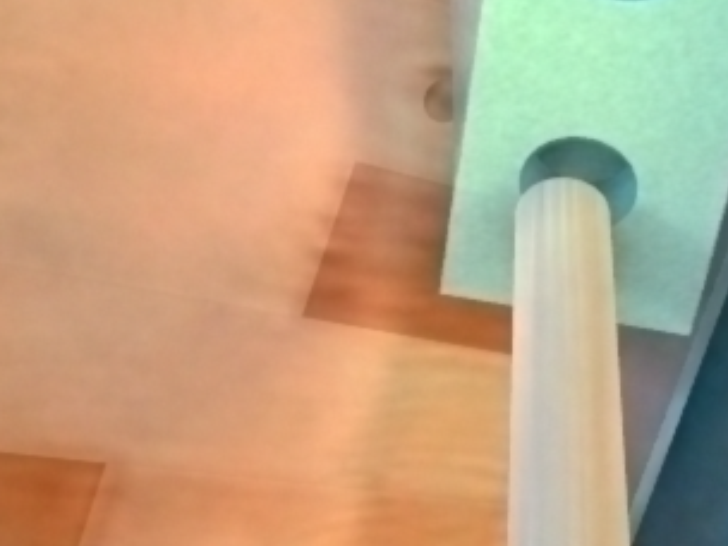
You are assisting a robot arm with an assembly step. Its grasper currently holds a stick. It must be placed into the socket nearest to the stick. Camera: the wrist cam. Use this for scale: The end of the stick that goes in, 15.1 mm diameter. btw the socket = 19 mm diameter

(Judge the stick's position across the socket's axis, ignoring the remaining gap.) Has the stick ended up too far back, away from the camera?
Yes

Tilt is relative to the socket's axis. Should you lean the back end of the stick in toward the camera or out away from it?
toward

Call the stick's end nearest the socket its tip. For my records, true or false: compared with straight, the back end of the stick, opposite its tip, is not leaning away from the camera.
False

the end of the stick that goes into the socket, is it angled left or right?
left

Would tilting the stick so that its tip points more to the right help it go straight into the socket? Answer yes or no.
yes

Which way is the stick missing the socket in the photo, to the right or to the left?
It's missing it to the left.

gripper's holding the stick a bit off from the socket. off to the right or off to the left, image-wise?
to the left
